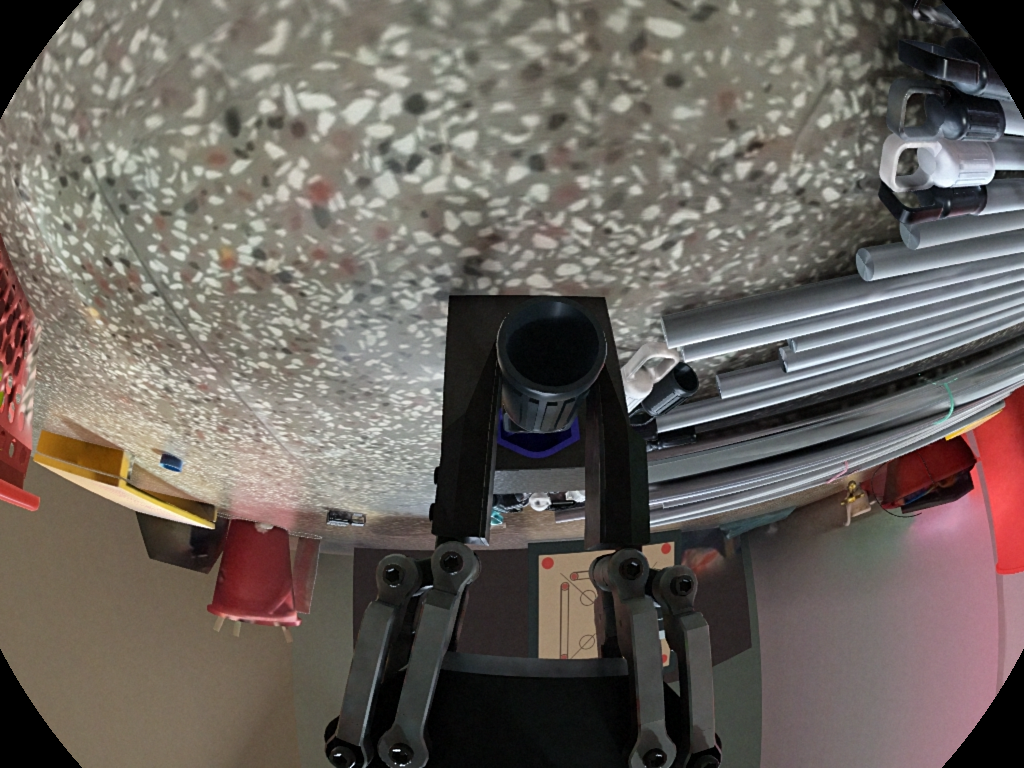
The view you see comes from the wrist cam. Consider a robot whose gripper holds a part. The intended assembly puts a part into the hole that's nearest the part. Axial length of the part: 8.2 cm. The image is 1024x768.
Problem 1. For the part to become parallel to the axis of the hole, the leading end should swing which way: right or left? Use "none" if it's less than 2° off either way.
none

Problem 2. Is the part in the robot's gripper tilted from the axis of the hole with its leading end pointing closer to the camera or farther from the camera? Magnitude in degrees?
Farther, 10°

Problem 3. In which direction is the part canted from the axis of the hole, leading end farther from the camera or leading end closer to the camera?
Farther

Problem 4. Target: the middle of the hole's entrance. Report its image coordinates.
(535, 426)

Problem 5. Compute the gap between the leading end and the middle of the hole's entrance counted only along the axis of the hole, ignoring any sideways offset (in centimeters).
0.48 cm

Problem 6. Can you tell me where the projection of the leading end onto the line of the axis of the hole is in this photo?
(537, 421)

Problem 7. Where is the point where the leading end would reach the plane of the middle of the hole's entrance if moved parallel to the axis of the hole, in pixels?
(534, 426)

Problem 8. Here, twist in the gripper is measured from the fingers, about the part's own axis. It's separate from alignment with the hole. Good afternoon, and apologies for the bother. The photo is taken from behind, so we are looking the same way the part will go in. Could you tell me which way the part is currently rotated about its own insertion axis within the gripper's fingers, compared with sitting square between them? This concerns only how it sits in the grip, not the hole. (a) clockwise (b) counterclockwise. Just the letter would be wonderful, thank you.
b

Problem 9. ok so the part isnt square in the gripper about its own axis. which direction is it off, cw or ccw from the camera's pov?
ccw

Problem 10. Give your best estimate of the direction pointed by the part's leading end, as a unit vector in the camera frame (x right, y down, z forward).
[0.01, 0.33, 0.94]

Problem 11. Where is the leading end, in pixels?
(535, 422)

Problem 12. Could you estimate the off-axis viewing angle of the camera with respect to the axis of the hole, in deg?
23°
